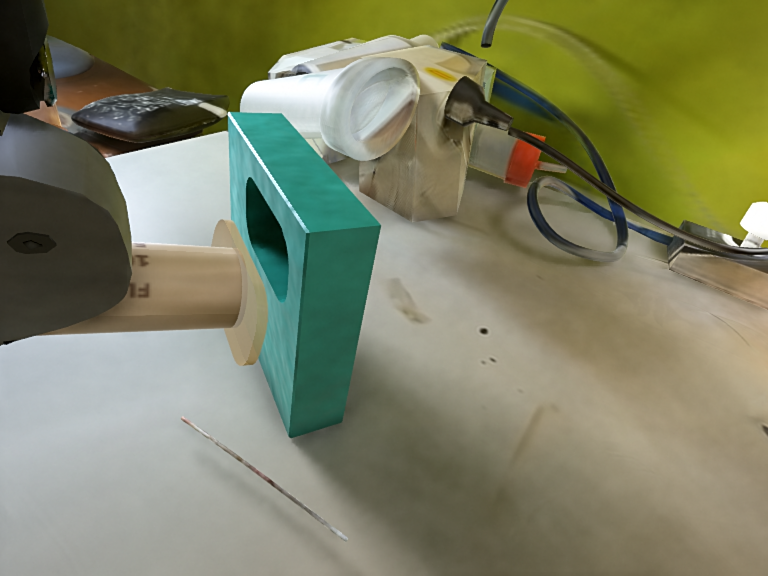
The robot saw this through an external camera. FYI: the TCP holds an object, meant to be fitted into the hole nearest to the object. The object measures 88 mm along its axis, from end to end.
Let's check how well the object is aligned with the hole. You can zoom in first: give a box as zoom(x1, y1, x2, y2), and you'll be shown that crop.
zoom(70, 30, 500, 460)
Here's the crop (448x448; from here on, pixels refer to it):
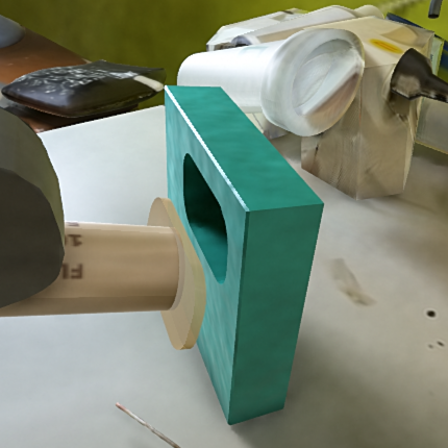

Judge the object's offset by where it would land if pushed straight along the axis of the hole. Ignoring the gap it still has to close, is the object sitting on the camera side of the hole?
Yes

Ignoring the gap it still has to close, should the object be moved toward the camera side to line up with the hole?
No

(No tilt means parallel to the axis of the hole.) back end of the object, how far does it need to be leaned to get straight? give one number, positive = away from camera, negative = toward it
+7.1°

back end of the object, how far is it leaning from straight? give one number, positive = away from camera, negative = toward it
-7.1°
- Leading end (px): (176, 268)
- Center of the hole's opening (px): (202, 216)
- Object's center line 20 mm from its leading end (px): (74, 267)
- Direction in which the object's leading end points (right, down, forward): [0.82, 0.01, 0.58]
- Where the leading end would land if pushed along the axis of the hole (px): (231, 260)
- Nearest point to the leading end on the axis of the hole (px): (153, 221)
